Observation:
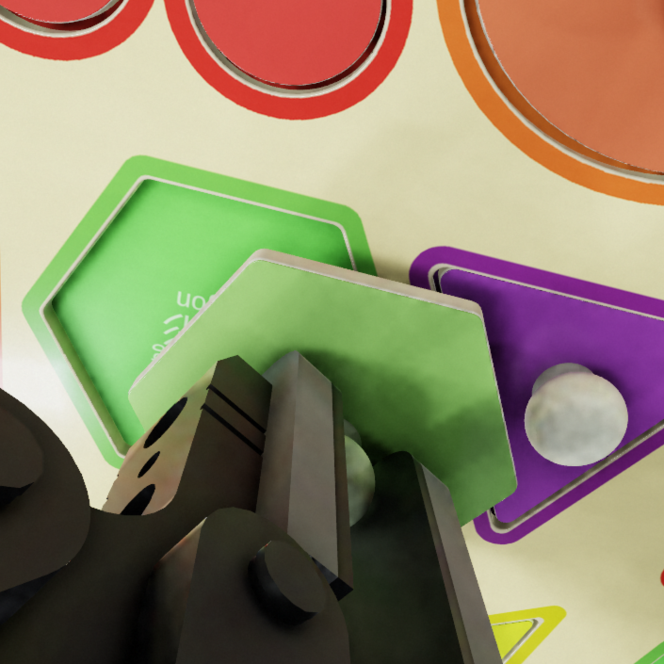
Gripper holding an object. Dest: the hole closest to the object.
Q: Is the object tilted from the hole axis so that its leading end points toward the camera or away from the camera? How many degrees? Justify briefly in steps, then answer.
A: If it were straight, the object would be seen about 33° from end-on
It's seen about 36° from end-on
Its rear end leans 36 - 33 = 3° away from the camera, so its leading end points toward the camera
=> 3° toward

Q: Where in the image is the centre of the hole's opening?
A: [218, 353]

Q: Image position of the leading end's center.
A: [327, 428]

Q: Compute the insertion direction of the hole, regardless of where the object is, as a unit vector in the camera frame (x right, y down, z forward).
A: [0.08, -0.54, 0.84]

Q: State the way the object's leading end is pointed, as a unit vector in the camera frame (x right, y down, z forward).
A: [0.09, -0.57, 0.81]

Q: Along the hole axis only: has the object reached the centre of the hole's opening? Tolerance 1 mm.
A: No

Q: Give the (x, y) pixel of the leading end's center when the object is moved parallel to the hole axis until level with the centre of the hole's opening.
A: [335, 373]

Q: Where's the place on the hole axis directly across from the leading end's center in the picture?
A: [194, 405]
